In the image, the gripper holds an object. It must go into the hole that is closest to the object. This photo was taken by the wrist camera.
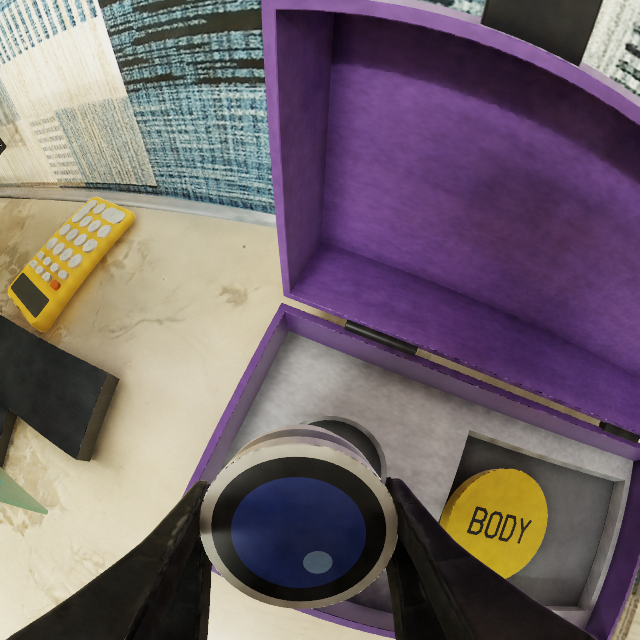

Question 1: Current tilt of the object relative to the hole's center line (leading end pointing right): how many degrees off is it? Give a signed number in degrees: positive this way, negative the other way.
-2
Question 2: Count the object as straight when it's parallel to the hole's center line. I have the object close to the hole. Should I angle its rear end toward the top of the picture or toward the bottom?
Top
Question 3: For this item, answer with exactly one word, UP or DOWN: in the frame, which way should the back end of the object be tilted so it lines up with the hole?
UP
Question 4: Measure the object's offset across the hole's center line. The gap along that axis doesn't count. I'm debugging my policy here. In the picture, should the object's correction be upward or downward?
Upward
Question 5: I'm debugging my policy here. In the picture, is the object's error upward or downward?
Downward
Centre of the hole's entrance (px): (329, 472)
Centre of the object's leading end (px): (300, 483)
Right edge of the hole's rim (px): (387, 470)
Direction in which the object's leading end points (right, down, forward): [-0.04, 0.16, 0.99]
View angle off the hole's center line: 2 degrees
